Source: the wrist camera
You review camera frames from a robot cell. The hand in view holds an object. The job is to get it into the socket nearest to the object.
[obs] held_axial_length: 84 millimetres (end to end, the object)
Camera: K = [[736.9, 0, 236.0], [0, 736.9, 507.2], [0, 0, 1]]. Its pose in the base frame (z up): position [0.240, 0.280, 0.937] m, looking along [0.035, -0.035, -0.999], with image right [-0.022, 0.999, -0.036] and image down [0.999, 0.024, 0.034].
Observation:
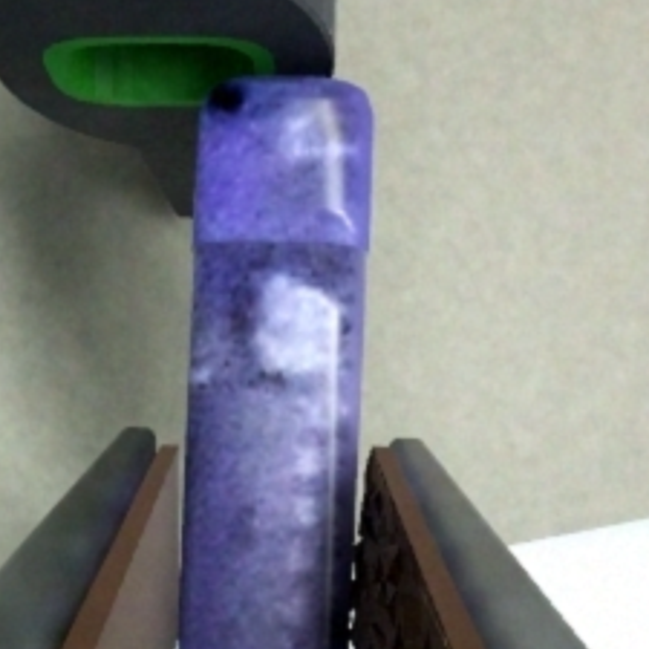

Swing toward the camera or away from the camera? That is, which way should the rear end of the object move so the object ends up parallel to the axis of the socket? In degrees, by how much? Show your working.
If it were straight, the object would be seen about 63° from end-on
It's seen about 62° from end-on
Its rear end leans 63 - 62 = 1° toward the camera, so its leading end points away from the camera
Answer: Away, 1°
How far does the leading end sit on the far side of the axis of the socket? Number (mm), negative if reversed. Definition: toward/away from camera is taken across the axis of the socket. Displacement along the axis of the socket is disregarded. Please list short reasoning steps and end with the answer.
Leading end at (287, 95), socket at (161, 74)
Gap along the axis ≈ 1.0 mm
Pushed straight in, it lands at (287, 87)
Its miss has a component of 8.5 px away from the camera
Scale that way ≈ 4.59 px/mm
Offset = 8.5 / 4.59 = 1.9 mm
Answer: 1.9
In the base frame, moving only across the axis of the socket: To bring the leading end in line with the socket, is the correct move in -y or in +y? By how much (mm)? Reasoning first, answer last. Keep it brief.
Move right ≈ -14.9 mm, along [0.00, 1.00, -0.06]
Move away from the camera ≈ -1.8 mm, along [0.00, -0.06, -1.00]
y: -14.9 × 1.0 + -1.8 × -0.06 = -14.8 mm
Answer: -y, 14.8 mm
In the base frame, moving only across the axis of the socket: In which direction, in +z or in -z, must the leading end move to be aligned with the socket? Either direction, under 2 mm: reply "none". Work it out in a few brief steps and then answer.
Move right ≈ -14.9 mm, along [0.00, 1.00, -0.06]
Move away from the camera ≈ -1.8 mm, along [0.00, -0.06, -1.00]
z: -14.9 × -0.06 + -1.8 × -1.0 = 2.7 mm
Answer: +z
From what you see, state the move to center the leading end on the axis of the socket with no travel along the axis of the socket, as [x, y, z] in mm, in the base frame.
[0.0, -14.8, 2.8]
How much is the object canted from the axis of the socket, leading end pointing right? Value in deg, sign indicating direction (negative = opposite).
1
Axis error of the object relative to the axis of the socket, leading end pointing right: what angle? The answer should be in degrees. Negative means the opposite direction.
1
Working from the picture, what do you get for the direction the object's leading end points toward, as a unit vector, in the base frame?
[-1.00, 0.02, -0.01]
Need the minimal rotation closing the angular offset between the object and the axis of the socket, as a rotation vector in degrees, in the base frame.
[0, 1, 1]
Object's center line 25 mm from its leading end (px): (277, 305)
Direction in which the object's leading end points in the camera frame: [0.04, -1.00, -0.03]
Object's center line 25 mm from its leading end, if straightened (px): (281, 305)
